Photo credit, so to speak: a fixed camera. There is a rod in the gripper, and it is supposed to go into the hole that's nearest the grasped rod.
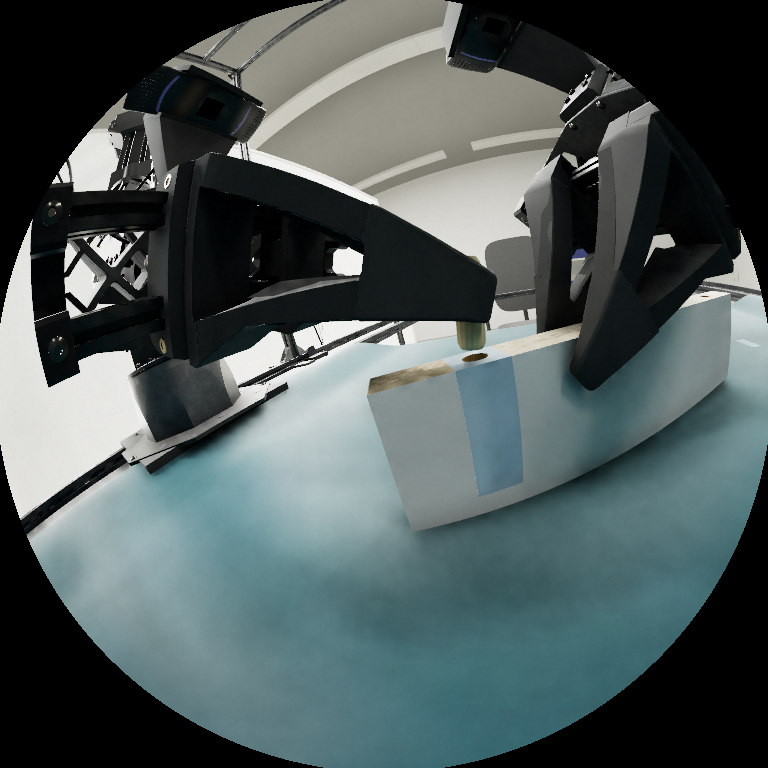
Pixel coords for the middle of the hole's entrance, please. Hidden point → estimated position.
(475,357)
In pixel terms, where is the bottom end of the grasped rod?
(471,347)
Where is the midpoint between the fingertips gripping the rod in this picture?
(472,265)
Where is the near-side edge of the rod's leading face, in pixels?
(472,351)
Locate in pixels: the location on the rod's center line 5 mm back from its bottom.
(471,330)
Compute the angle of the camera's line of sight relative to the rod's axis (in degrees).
77°
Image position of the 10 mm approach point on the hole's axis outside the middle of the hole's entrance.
(468,324)
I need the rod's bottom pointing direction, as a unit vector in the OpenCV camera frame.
[0.13, 0.93, 0.34]
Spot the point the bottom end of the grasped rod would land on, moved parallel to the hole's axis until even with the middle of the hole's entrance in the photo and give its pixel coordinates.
(474,361)
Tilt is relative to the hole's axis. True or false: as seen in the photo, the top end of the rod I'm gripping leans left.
False
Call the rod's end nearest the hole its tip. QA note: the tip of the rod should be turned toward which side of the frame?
Right
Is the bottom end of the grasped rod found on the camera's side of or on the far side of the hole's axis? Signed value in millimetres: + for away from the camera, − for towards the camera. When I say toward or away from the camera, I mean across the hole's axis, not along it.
-4
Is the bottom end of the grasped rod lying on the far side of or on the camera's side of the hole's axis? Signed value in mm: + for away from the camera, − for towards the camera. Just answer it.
-4
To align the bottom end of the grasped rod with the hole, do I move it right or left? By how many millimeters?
0 mm
